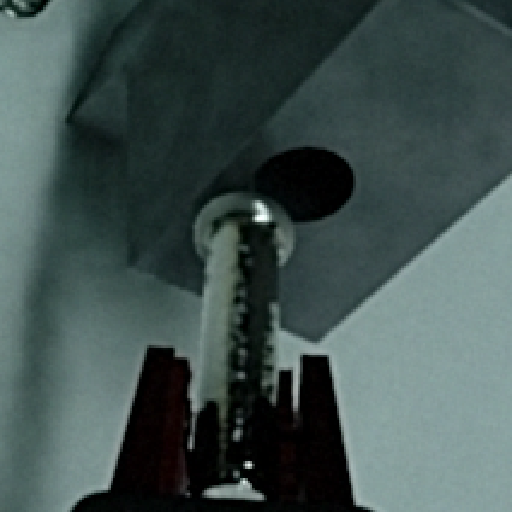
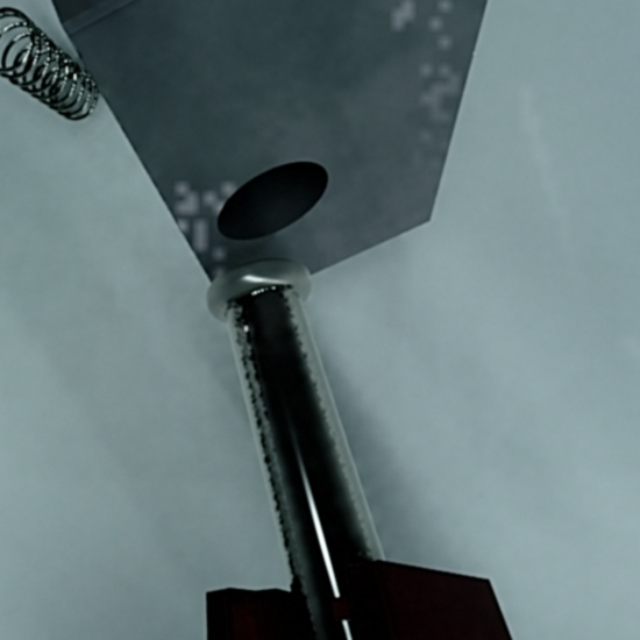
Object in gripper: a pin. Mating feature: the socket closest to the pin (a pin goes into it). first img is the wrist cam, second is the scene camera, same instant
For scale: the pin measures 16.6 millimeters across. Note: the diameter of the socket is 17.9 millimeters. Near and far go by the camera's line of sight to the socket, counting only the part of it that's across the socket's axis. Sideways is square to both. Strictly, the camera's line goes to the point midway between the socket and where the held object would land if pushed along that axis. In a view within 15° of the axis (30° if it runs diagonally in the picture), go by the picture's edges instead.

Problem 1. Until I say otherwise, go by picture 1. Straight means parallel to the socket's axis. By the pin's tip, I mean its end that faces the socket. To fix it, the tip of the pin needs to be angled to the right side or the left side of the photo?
It needs to be angled to the left side.

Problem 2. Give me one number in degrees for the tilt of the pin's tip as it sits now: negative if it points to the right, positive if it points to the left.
-5°

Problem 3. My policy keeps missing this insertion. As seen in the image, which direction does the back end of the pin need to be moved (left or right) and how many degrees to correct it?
Right, 5 degrees

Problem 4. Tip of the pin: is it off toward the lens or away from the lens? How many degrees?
Away from the lens, 9°

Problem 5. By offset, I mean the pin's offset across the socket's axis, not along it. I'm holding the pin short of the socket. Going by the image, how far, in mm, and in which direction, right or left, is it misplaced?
10.7 mm, left

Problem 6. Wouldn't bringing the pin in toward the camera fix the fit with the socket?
Yes

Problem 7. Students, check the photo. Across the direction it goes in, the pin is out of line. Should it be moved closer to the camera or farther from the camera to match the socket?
Closer

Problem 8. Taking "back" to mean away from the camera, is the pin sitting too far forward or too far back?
too far back
